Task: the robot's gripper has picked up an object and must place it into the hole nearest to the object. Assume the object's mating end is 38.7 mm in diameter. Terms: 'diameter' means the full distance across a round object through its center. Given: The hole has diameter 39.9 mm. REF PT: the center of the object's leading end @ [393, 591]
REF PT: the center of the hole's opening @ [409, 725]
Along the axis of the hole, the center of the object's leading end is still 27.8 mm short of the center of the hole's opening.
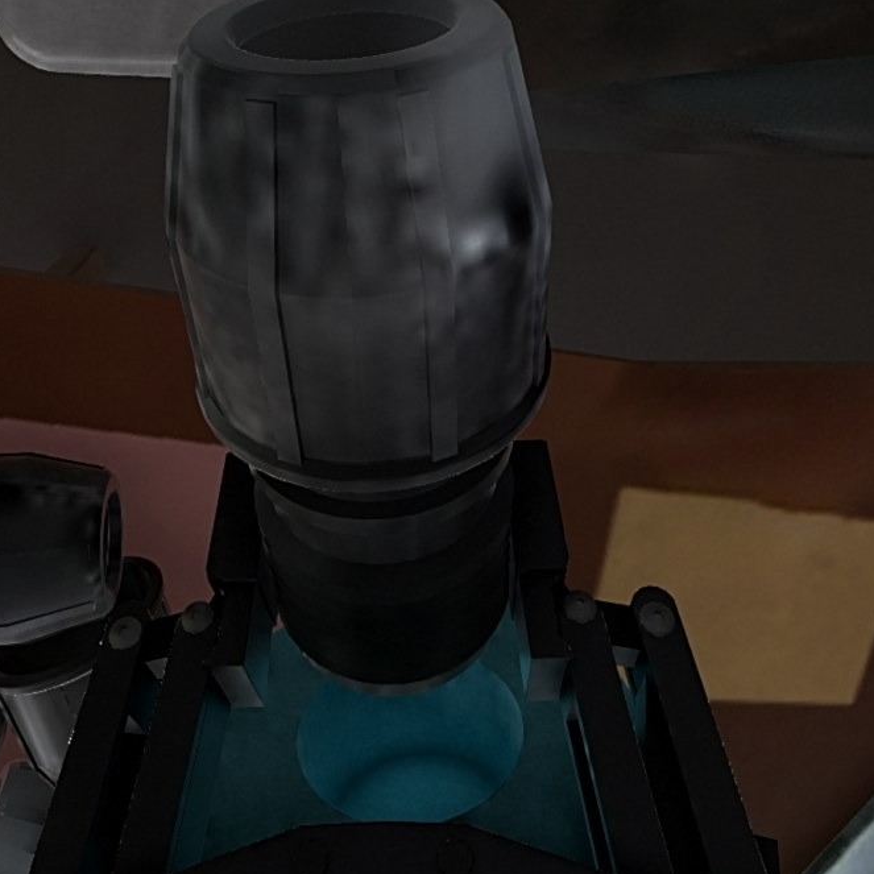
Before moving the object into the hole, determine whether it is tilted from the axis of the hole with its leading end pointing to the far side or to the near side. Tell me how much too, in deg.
20° to the far side

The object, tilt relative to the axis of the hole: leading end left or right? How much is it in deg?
1° left

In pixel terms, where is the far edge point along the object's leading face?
[383, 507]

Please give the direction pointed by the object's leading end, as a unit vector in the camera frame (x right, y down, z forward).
[0.07, 0.83, 0.56]

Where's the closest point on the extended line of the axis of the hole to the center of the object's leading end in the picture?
[393, 589]

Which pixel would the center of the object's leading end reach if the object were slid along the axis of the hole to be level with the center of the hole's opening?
[409, 728]

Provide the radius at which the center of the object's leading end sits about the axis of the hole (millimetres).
0.6
